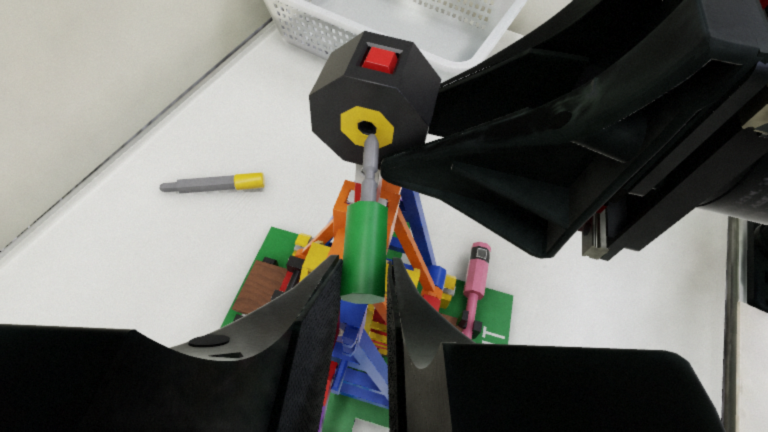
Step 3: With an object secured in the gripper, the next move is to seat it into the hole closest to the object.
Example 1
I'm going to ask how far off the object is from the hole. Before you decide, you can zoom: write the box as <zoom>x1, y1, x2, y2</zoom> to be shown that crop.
<zoom>320, 100, 420, 200</zoom>
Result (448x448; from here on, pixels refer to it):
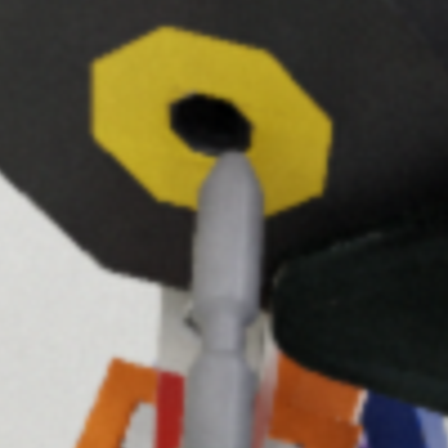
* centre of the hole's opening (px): (210, 128)
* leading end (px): (233, 158)
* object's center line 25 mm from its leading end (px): (219, 403)
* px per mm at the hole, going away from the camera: 7.6
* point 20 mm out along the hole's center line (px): (147, 294)
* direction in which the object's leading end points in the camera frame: [0.04, -0.91, 0.41]
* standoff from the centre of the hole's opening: 1.4 mm
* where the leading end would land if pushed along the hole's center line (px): (237, 147)
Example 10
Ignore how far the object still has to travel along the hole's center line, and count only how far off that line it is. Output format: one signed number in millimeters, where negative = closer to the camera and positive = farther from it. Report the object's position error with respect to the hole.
0.9
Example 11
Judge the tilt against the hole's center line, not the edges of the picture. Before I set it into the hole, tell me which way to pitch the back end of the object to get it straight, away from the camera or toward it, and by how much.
Toward the camera by 6°
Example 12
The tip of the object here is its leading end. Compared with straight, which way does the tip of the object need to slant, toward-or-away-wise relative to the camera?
Away from the camera
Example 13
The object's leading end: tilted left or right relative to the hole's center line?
left
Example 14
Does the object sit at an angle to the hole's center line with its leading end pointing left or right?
left
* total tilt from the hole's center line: 15°
